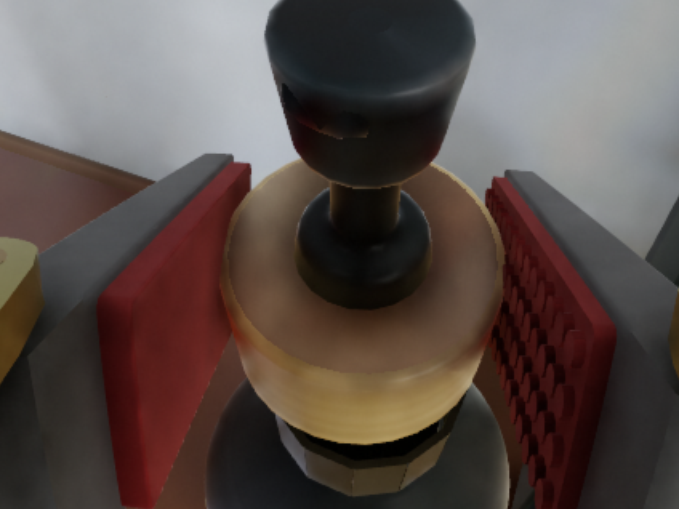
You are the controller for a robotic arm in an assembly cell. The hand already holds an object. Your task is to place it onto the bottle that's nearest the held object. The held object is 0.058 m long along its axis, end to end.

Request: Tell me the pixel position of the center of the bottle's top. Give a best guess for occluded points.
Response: [368, 373]
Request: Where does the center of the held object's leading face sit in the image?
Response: [360, 331]
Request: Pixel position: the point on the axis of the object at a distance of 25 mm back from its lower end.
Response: [363, 236]
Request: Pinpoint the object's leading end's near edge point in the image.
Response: [349, 447]
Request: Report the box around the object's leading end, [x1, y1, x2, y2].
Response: [239, 232, 480, 447]
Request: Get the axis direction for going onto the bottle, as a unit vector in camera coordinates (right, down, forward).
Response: [-0.03, 0.53, 0.85]
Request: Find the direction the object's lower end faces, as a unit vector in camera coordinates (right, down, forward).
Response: [-0.02, 0.55, 0.83]
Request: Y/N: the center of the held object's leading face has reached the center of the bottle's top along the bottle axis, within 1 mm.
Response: No
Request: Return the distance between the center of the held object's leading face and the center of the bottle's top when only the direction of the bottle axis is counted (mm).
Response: 6.4 mm
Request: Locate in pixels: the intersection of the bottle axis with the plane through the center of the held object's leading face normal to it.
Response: [370, 357]
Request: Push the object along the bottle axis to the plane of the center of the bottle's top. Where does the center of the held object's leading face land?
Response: [359, 349]
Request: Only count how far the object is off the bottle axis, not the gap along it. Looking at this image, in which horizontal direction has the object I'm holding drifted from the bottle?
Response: To the left.
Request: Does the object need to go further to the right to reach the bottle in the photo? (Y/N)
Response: Y
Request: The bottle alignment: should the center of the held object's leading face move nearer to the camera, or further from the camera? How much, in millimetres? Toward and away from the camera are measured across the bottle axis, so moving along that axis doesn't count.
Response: Nearer, 4.1 mm
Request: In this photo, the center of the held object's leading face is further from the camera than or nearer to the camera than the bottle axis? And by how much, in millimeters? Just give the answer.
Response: Further, 4.1 mm
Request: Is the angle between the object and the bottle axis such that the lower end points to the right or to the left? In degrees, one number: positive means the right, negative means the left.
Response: 1.1
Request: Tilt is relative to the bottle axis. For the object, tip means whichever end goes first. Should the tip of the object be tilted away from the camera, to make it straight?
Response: Yes
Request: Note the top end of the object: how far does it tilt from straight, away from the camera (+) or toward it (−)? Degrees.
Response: 1.7°
